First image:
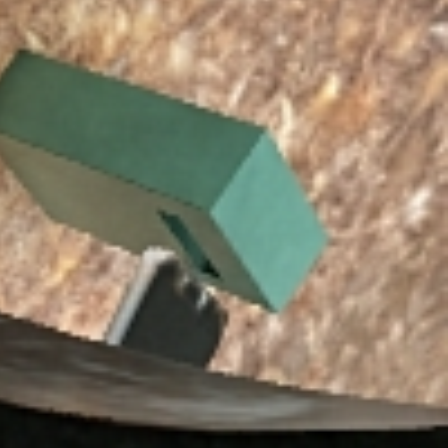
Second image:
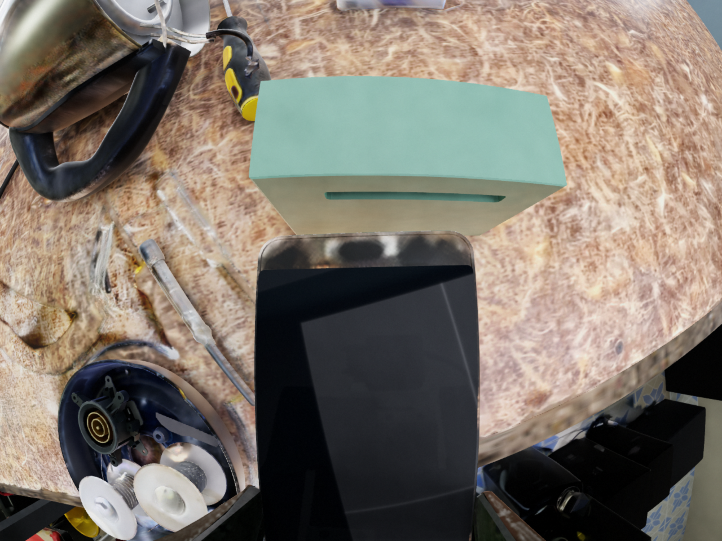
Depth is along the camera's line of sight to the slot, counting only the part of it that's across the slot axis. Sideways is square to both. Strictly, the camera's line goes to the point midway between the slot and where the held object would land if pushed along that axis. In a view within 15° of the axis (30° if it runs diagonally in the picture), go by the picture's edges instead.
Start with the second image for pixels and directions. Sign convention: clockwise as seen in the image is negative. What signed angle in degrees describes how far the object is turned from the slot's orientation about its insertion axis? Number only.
6
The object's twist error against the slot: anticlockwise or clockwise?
The twist error is anticlockwise.
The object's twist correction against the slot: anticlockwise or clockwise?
The twist correction is clockwise.
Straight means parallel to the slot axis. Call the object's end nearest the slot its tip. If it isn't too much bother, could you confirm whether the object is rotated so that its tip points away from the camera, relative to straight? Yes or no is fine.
Yes
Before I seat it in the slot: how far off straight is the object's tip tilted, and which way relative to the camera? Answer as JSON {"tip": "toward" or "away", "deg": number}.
{"tip": "away", "deg": 7}
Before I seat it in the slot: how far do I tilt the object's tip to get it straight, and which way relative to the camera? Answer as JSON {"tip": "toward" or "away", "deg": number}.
{"tip": "toward", "deg": 7}
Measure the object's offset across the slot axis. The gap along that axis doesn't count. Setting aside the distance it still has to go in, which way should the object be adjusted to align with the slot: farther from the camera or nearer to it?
Farther
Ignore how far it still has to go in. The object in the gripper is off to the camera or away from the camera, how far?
To the camera, 17 mm.
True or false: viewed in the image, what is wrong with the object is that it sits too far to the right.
False
